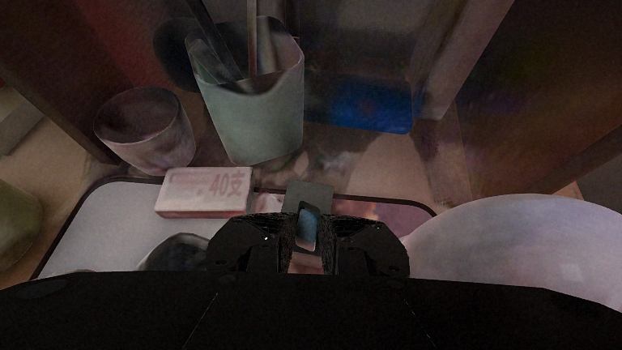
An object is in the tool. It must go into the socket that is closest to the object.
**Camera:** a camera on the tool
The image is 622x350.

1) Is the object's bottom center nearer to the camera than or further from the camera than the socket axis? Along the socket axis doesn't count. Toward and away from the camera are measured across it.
Nearer
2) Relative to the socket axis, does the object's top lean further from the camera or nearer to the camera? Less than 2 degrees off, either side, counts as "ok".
Further
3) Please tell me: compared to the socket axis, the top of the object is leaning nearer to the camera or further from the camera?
Further
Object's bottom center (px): (307, 235)
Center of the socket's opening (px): (308, 218)
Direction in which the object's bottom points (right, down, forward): [-0.03, 0.59, 0.81]
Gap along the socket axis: 6.2 mm
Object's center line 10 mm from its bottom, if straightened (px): (307, 229)
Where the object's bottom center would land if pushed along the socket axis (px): (307, 238)
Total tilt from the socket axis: 4 degrees
